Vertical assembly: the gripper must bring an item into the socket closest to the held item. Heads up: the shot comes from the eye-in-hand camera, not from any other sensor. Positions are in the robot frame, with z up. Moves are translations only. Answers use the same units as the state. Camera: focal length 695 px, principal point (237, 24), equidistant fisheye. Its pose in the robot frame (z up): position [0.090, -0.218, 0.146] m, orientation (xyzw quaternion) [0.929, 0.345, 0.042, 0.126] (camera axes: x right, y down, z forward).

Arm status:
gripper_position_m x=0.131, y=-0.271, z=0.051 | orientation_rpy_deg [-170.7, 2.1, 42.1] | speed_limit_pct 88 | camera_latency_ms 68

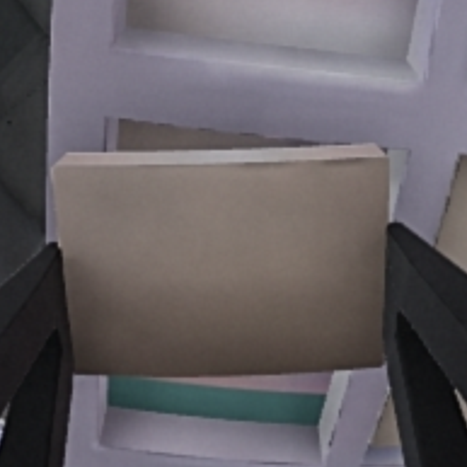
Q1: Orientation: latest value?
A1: [-170.7, 2.1, 42.1]
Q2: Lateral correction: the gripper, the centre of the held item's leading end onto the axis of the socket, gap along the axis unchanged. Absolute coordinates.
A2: x=0.137, y=-0.272, z=0.051
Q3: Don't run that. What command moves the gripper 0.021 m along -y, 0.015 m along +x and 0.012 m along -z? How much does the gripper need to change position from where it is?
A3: x=0.015, y=-0.021, z=-0.012
